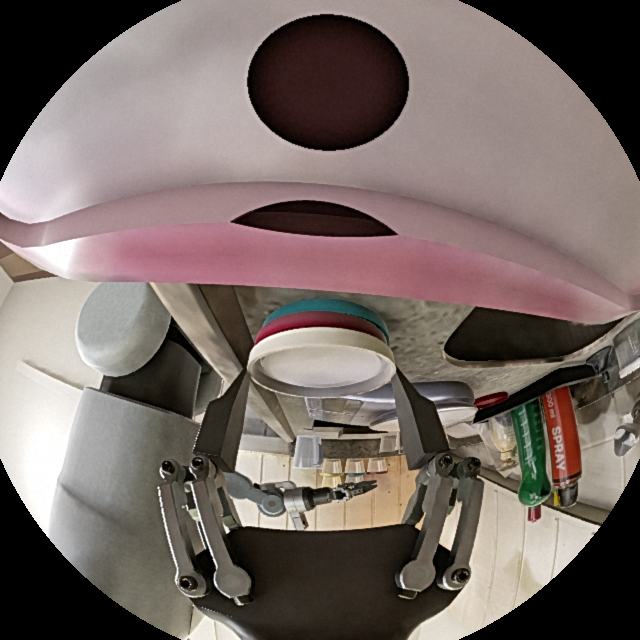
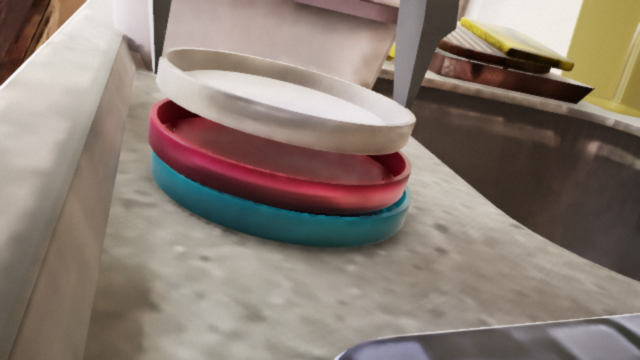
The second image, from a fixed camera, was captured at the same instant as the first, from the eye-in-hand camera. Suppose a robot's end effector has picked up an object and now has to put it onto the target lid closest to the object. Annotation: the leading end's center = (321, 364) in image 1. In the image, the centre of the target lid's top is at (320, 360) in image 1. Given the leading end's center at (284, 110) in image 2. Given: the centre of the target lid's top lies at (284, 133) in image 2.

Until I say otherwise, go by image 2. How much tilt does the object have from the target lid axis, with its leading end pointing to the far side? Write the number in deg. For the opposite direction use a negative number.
-1

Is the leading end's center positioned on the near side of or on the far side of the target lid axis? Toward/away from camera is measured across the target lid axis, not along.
far side

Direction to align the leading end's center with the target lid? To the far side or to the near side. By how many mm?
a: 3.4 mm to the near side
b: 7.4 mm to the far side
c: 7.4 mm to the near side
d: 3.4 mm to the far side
c

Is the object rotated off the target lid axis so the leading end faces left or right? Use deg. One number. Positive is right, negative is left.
-1

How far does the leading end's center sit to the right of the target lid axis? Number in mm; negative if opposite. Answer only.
-1.7

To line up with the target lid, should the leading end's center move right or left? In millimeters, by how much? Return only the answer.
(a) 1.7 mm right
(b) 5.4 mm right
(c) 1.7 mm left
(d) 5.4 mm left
a
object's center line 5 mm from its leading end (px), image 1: (321, 372)
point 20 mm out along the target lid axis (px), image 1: (319, 392)
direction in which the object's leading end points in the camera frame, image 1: [0.00, -0.83, 0.56]
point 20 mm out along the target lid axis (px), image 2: (298, 70)
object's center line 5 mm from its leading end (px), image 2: (288, 95)
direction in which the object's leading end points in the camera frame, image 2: [-0.25, 0.92, 0.30]
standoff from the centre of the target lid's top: 5.4 mm
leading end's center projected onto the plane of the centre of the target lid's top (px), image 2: (280, 126)
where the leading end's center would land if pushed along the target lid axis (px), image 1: (321, 355)

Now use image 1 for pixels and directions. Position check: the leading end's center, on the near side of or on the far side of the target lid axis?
near side

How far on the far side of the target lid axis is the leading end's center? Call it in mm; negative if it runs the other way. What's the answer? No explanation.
-7.6
